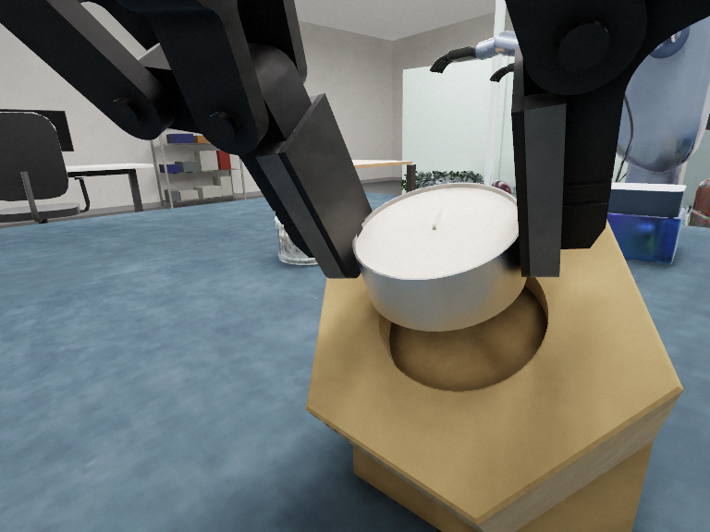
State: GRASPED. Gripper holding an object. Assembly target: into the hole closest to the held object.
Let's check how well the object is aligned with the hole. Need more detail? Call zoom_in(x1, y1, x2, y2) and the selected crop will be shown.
zoom_in(270, 170, 610, 510)
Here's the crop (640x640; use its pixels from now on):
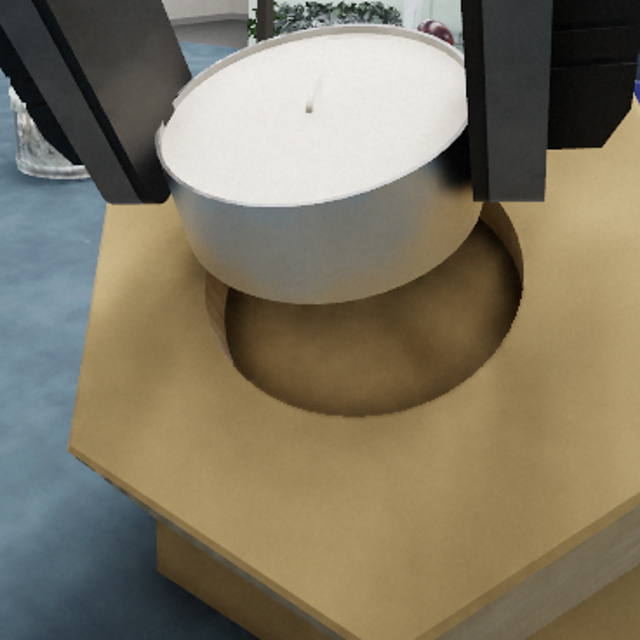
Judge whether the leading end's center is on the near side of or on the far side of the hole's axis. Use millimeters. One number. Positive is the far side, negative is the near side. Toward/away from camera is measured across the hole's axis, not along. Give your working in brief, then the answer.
Leading end at (326, 197), hole at (351, 265)
Gap along the axis ≈ 6.5 mm
Pushed straight in, it lands at (336, 225)
Its miss has a component of 43.3 px to the far side
Scale that way ≈ 6.19 px/mm
Offset = 43.3 / 6.19 = 7.0 mm
=> 7.0
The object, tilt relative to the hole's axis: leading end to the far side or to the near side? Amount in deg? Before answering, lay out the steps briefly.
If it were straight, the object would be seen about 38° from end-on
It's seen about 51° from end-on
Its back end leans 51 - 38 = 13° to the far side, so its leading end points to the near side
=> 13 deg to the near side
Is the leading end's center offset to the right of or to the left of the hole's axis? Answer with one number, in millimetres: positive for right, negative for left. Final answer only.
-0.2
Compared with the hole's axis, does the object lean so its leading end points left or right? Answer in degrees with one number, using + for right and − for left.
-6
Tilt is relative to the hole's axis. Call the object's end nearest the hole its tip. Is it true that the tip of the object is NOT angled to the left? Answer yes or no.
no
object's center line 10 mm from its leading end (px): (313, 136)
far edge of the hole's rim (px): (313, 156)
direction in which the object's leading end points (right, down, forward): [0.29, 0.77, 0.57]
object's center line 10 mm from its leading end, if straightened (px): (309, 149)
